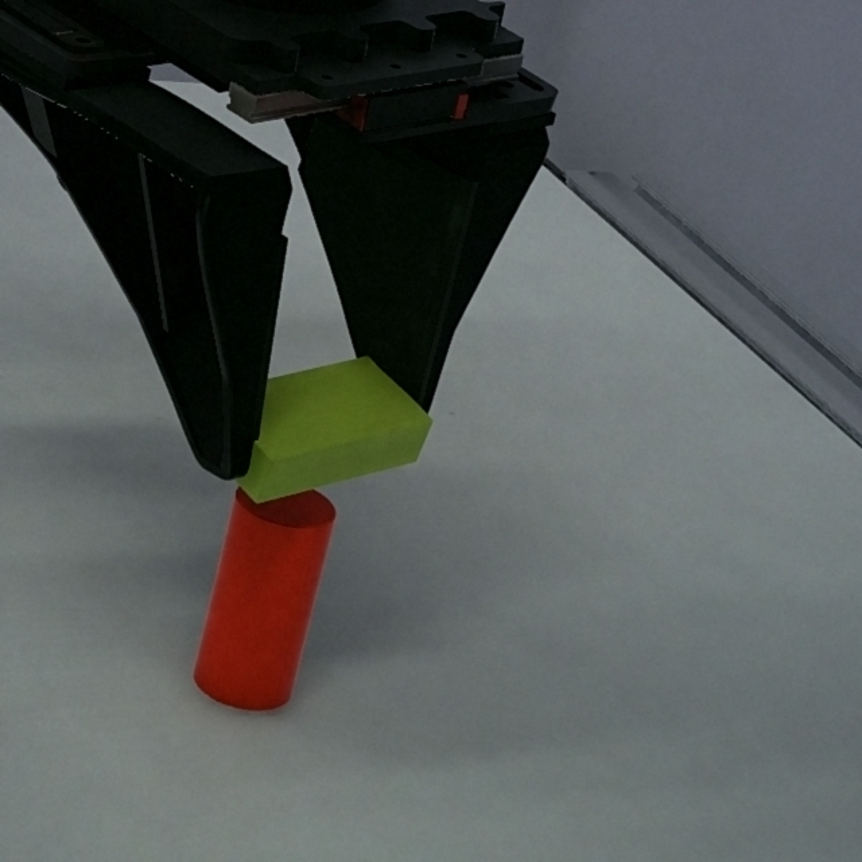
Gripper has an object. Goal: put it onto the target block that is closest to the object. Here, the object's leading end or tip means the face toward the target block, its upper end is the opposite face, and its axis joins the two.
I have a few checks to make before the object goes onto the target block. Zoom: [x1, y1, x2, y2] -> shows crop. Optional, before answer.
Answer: [120, 300, 510, 690]
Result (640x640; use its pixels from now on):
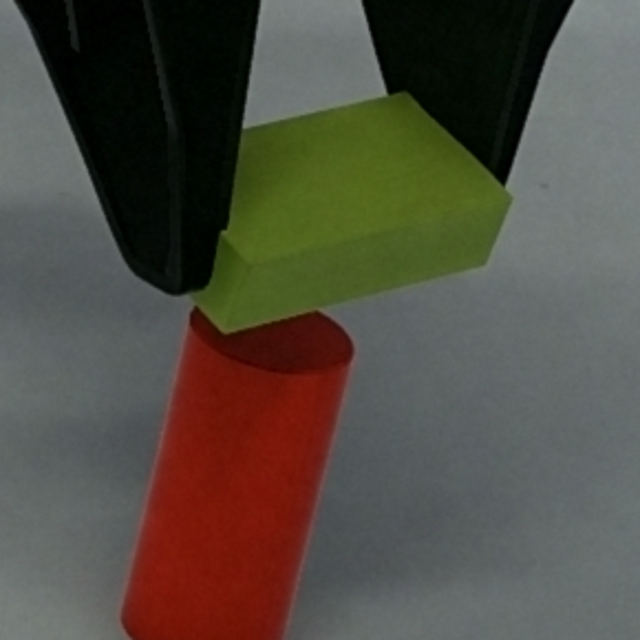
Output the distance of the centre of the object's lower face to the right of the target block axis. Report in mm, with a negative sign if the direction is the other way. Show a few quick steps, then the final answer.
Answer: Leading end at (304, 244), target block at (272, 331)
Gap along the axis ≈ 15.3 mm
Pushed straight on, it lands at (281, 339)
Its miss has a component of 10.8 px to the right
Scale that way ≈ 6.94 px/mm
Offset = 10.8 / 6.94 = 1.6 mm
Answer: +1.6
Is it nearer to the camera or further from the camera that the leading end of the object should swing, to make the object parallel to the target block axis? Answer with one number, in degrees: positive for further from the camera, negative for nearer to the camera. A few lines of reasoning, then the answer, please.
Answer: Leading end at (304, 244)
10 mm back along its center line: (325, 190)
If it were straight, that would be at (319, 182)
The difference has a component of 5.3 px nearer to the camera
At about 2.87 px/mm, that's 5.3 / 2.87 = 1.8 mm
Its upper end leans asin(1.8 / 10) = 10° that way, so its leading end points further from the camera
Answer: -10
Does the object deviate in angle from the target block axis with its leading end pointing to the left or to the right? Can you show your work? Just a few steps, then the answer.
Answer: Leading end at (304, 244)
10 mm back along its center line: (325, 190)
If it were straight, that would be at (319, 182)
The difference has a component of 7.7 px to the right
At about 7.04 px/mm, that's 7.7 / 7.04 = 1.1 mm
Its upper end leans asin(1.1 / 10) = 6° that way, so its leading end points to the left
Answer: left
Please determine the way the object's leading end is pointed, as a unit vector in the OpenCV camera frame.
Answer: [-0.32, 0.77, 0.56]
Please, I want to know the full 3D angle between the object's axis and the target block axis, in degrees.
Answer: 12°
